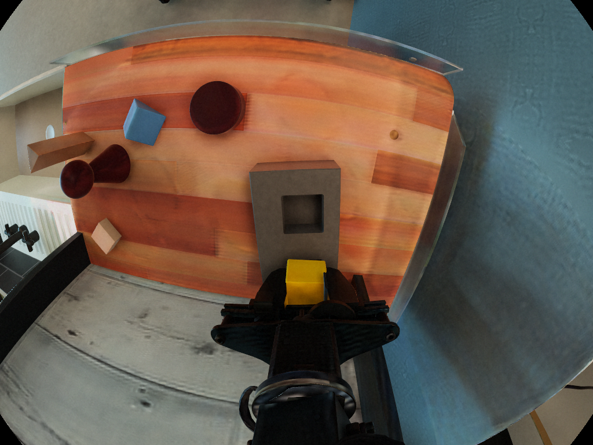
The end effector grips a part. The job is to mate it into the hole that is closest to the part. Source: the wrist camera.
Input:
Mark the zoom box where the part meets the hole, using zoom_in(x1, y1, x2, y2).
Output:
zoom_in(270, 230, 370, 330)
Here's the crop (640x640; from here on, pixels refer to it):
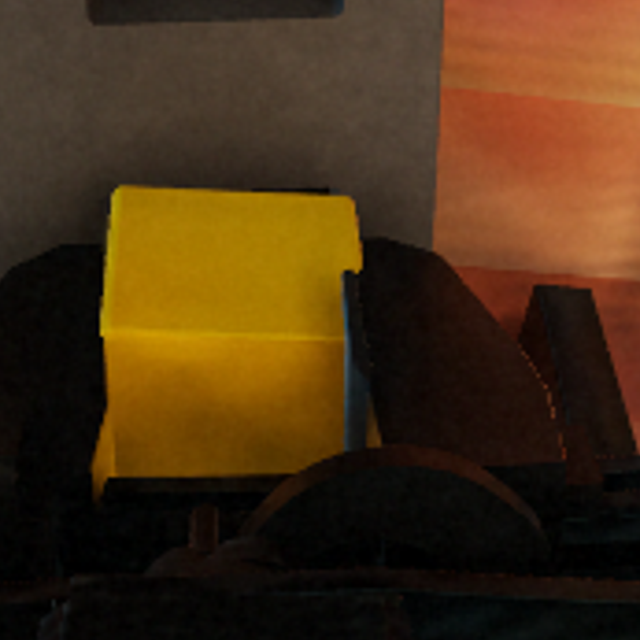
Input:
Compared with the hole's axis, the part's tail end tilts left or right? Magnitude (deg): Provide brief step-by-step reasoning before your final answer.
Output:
Leading end at (226, 284)
20 mm back along its center line: (228, 391)
If it were straight, that would be at (230, 390)
The difference has a component of 1.6 px left
At about 9.03 px/mm, that's 1.6 / 9.03 = 0.2 mm
Its tail end leans asin(0.2 / 20) = 1° that way, so its leading end points right
Final answer: Left, 1°
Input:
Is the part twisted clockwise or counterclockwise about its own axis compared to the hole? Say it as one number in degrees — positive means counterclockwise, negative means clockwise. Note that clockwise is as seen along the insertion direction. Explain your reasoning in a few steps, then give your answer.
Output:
Across its leading end, its midline runs from (110, 278) to (342, 288)
Matched to the hole, that would run from (110, 286) to (342, 280)
So it's rolled about 5° clockwise
Final answer: -5
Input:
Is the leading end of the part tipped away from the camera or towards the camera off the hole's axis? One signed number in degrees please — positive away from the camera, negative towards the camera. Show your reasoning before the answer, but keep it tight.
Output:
If it were straight, the part would be seen about 36° from end-on
It's seen about 37° from end-on
Its tail end leans 37 - 36 = 1° away from the camera, so its leading end points towards the camera
Final answer: -1
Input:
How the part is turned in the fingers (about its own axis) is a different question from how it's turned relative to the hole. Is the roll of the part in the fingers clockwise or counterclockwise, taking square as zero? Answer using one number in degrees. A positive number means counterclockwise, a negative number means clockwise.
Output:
-5
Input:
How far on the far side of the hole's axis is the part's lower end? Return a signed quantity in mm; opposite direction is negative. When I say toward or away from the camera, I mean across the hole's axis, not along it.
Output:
-4.4
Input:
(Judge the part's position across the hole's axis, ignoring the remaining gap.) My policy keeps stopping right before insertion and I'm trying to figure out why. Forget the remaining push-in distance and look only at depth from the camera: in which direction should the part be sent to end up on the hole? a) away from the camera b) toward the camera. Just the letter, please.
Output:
a
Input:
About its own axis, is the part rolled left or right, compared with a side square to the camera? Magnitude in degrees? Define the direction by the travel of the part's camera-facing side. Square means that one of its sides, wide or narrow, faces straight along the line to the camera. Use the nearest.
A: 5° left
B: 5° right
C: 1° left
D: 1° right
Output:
B
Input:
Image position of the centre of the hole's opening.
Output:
(224, 288)
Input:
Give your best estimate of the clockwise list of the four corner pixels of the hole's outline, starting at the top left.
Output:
(100, 194), (342, 186), (338, 372), (115, 379)
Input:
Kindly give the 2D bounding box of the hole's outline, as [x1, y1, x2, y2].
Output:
[100, 186, 342, 379]
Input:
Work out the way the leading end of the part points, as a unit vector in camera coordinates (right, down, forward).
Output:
[0.02, -0.42, 0.91]
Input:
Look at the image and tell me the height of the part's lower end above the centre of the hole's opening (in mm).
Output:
5.0 mm
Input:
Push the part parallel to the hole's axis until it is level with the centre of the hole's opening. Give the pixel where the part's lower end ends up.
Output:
(225, 260)
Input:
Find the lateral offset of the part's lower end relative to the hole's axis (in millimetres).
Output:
4.4 mm
